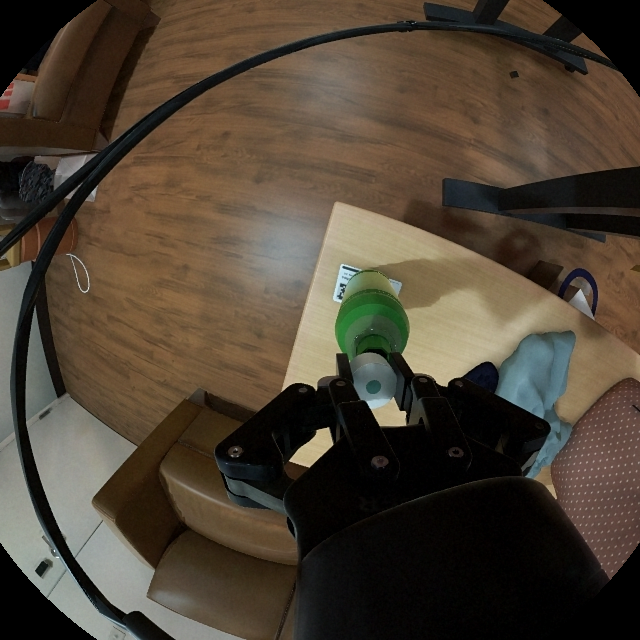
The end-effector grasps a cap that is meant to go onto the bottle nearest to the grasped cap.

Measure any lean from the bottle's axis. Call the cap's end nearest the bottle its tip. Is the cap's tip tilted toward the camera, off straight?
No.
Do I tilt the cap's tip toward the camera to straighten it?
Yes.
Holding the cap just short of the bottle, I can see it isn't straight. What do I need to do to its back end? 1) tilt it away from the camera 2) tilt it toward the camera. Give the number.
1
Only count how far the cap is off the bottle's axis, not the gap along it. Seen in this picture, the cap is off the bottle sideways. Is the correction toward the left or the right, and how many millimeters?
Toward the right, 4.7 mm
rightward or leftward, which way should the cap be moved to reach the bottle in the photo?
rightward
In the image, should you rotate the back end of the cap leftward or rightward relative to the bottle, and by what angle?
Leftward, 9.9°
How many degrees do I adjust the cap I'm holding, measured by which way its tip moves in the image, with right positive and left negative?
9.9°
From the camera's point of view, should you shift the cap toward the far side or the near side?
The near side
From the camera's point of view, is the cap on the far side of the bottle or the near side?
The far side
